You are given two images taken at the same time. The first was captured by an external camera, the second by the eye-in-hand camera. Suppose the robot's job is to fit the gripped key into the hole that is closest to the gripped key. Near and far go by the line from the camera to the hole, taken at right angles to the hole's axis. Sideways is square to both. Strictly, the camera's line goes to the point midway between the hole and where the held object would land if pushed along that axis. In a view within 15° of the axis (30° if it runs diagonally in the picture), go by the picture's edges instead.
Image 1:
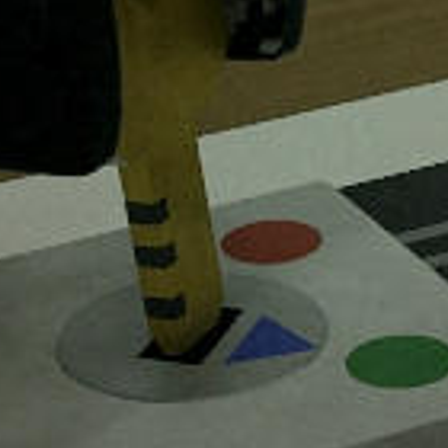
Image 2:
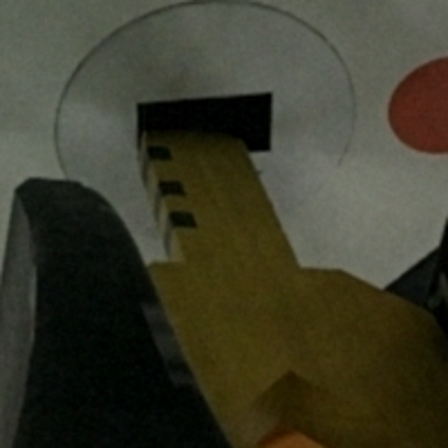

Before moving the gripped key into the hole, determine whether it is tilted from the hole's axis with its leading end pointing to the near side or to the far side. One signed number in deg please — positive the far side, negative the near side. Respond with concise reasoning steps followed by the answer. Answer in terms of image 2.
If it were straight, the gripped key would be seen about 38° from end-on
It's seen about 33° from end-on
Its rear end leans 38 - 33 = 5° to the near side, so its leading end points to the far side
=> 5
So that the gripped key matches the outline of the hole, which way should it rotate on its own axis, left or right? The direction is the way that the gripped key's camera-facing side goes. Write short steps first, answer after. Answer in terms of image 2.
Across its leading end, its midline runs from [139, 136] to [229, 140]
Matched to the hole, that would run from [139, 141] to [229, 134]
So it's rolled about 8° right
=> Left
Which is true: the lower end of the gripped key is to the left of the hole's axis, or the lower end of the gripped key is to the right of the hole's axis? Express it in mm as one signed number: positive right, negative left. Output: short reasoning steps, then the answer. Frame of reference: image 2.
Leading end at [184, 138], hole at [204, 127]
Gap along the axis ≈ 0.4 mm
Pushed straight in, it lands at [183, 136]
Its miss has a component of 22.6 px left
Scale that way ≈ 10.12 px/mm
Offset = 22.6 / 10.12 = 2.2 mm
=> -2.2
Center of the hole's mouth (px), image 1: [191, 333]
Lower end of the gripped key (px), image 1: [191, 339]
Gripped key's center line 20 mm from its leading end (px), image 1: [160, 170]
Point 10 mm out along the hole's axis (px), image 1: [184, 250]
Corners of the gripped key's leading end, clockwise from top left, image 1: [158, 357], [200, 319], [224, 322], [182, 360]
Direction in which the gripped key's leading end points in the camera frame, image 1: [0.15, 0.91, 0.38]
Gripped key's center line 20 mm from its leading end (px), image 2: [231, 258]
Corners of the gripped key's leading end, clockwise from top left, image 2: [140, 123], [231, 127], [227, 152], [137, 149]
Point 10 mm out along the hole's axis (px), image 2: [227, 190]
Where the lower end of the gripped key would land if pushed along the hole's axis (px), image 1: [192, 342]
